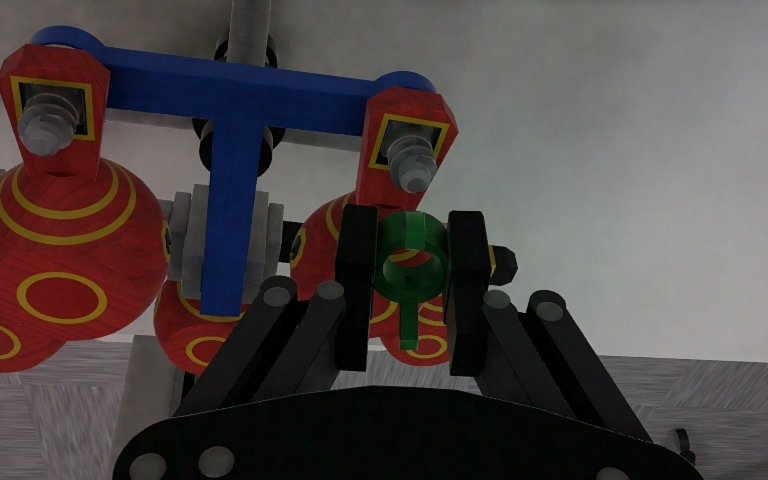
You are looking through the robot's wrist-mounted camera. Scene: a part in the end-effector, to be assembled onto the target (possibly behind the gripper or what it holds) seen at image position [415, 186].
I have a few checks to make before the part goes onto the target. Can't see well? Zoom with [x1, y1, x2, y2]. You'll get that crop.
[280, 80, 530, 330]
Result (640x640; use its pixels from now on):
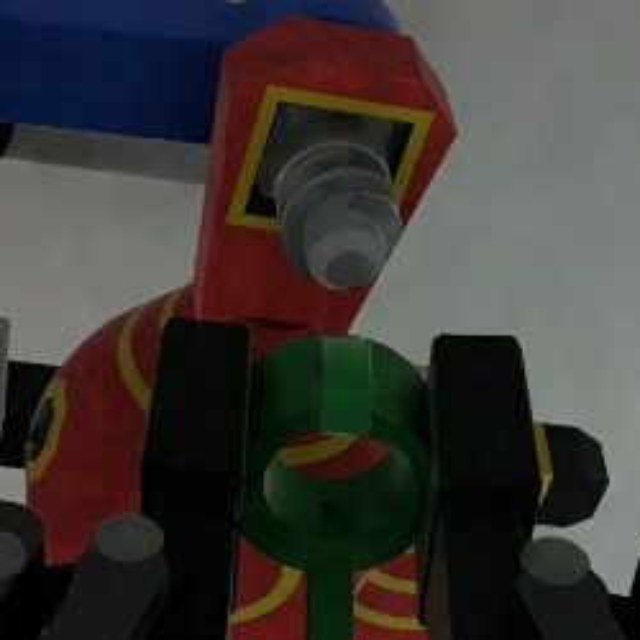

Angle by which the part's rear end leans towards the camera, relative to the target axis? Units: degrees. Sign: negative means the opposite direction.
9

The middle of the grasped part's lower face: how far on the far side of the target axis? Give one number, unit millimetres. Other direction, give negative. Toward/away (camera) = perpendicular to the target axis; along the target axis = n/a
6.9

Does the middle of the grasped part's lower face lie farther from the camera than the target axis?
Yes

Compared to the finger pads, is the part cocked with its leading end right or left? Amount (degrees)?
1° left

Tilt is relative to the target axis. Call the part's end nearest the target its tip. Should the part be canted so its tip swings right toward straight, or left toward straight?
Left
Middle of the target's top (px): [347, 272]
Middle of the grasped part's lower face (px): [330, 415]
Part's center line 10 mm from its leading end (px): [333, 486]
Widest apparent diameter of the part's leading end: 206 px
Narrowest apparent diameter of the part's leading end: 166 px
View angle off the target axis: 41°
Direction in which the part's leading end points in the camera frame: [0.00, -0.59, 0.81]

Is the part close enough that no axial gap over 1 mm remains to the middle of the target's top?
No
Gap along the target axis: 10.7 mm
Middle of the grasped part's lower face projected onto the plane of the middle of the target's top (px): [320, 332]
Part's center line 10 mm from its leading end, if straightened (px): [340, 500]
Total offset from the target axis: 7.5 mm
